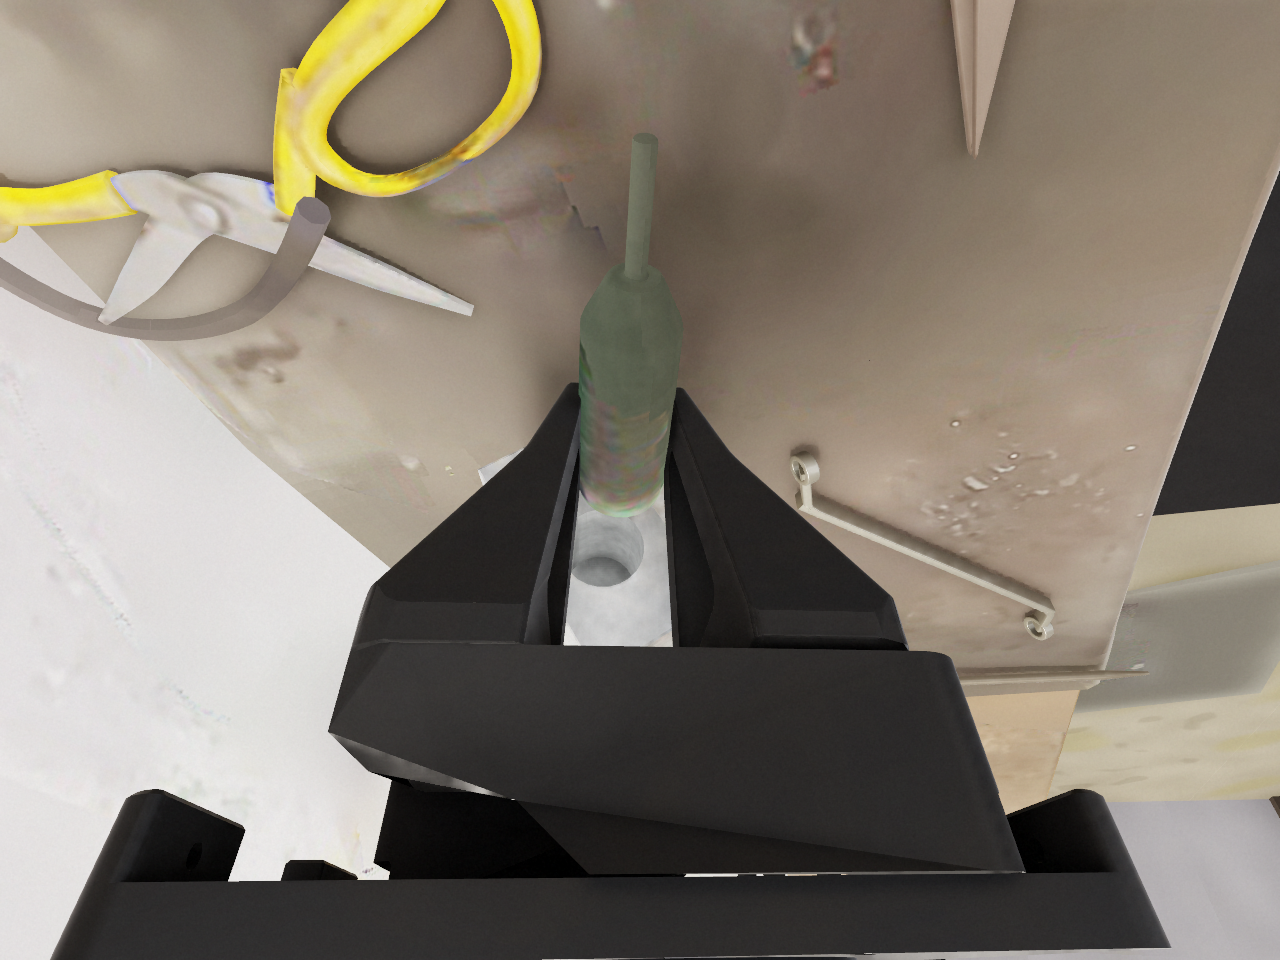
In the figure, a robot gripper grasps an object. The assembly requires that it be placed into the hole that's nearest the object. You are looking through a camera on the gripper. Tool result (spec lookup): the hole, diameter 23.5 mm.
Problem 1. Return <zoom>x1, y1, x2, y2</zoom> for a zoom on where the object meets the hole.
<zoom>270, 200, 840, 770</zoom>
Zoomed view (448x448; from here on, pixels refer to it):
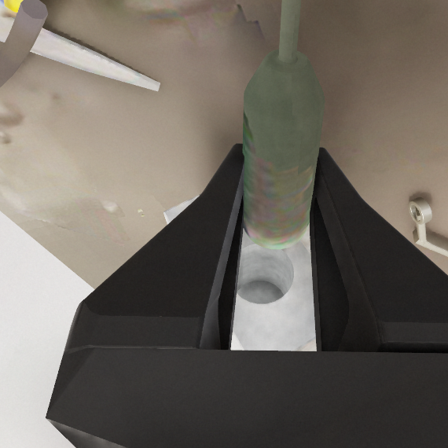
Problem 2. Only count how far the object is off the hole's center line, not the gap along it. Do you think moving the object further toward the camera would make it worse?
No
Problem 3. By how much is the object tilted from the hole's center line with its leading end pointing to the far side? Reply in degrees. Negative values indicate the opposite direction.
-13
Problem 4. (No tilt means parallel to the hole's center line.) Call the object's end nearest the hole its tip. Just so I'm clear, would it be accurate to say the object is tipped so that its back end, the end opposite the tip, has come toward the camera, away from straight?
No
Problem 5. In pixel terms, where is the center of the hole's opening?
[261, 272]
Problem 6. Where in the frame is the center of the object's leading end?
[275, 225]
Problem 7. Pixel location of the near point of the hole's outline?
[258, 304]
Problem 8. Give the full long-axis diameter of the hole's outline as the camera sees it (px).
65
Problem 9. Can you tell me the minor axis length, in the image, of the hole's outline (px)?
61
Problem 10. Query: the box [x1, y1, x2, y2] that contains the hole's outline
[229, 243, 294, 304]
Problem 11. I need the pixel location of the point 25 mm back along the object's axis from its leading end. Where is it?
[279, 169]
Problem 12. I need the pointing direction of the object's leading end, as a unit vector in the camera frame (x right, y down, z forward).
[-0.07, 0.65, 0.76]
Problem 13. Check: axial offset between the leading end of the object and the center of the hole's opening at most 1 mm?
no
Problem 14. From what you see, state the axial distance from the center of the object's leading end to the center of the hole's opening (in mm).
25
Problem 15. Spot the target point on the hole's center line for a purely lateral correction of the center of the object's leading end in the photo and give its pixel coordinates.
[263, 243]
